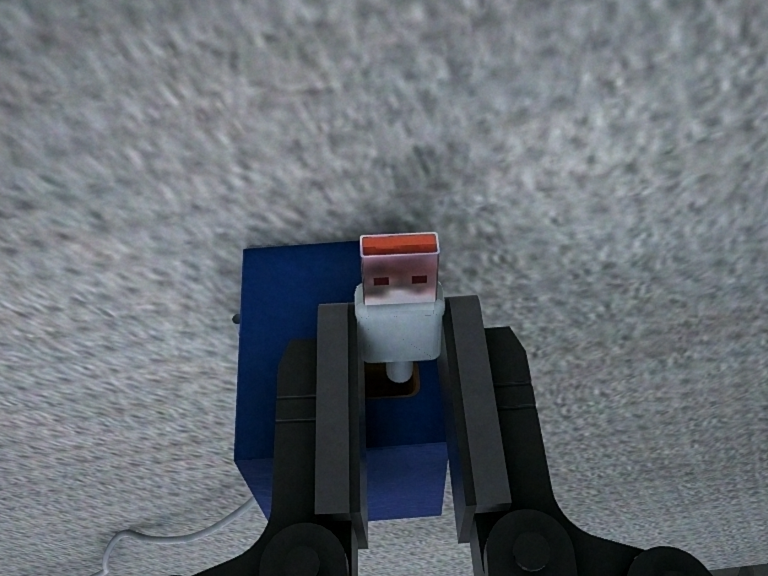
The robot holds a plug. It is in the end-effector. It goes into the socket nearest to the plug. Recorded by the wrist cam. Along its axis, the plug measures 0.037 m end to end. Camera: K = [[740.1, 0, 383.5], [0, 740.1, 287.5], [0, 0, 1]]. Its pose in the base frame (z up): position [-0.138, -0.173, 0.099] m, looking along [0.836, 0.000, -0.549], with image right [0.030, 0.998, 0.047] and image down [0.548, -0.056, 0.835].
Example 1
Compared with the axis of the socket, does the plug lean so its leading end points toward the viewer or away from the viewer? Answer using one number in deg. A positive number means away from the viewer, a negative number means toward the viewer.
-5.1
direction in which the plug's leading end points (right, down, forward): [0.02, 0.62, 0.78]
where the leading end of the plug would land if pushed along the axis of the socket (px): [399, 378]
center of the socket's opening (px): [374, 378]
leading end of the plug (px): [399, 372]
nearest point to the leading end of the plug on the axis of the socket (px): [374, 372]
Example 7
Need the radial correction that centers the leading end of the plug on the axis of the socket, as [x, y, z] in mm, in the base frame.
[0.0, -4.8, -0.3]
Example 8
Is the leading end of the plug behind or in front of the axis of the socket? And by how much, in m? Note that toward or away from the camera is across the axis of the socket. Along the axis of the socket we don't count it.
0.000 m
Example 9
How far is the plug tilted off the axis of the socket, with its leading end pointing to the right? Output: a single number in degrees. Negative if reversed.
-1.0
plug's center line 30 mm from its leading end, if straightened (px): [397, 286]
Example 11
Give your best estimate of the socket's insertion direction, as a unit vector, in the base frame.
[1.00, 0.00, 0.00]
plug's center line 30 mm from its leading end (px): [399, 272]
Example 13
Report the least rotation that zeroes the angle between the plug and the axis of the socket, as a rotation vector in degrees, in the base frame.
[0, 5, 1]
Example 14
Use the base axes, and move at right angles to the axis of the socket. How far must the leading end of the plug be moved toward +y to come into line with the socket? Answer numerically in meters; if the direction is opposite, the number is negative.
-0.005
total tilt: 5.2 degrees
